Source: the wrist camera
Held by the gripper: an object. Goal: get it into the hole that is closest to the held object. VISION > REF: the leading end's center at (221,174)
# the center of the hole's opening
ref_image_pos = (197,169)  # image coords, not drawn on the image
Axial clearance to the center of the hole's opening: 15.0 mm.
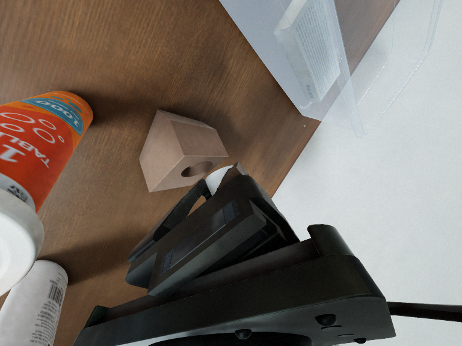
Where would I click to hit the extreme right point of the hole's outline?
(212,163)
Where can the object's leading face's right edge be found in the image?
(236,167)
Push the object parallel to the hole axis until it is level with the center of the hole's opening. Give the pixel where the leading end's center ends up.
(214,159)
